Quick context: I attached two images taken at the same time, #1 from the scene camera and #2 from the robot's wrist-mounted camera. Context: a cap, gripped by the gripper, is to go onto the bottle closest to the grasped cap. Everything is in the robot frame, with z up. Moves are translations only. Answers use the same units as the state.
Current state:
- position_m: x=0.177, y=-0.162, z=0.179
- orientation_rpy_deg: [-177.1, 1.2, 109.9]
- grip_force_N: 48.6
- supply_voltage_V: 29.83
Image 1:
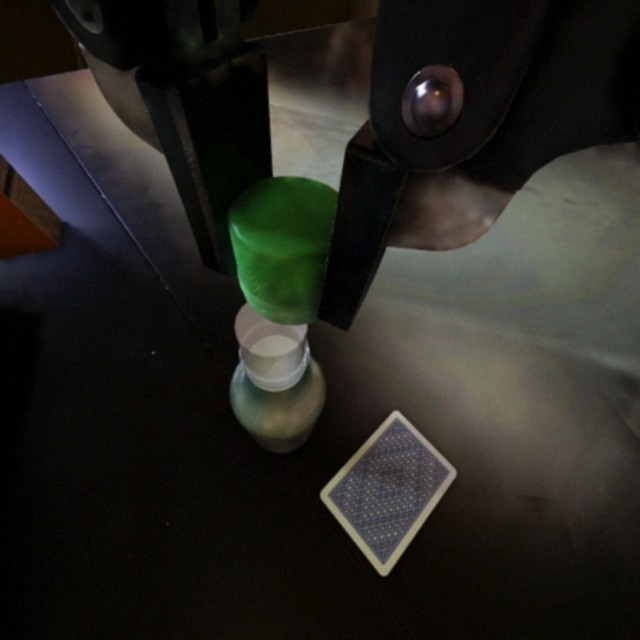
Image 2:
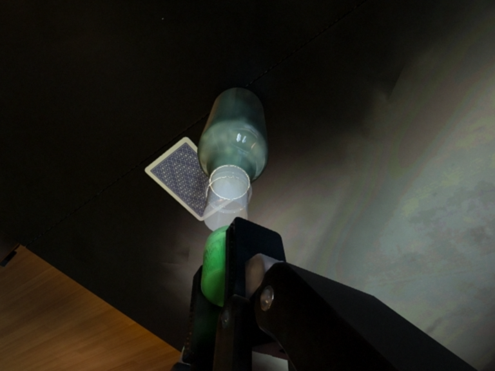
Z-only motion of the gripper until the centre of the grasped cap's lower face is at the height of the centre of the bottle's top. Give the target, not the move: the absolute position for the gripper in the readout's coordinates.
x=0.177, y=-0.162, z=0.166
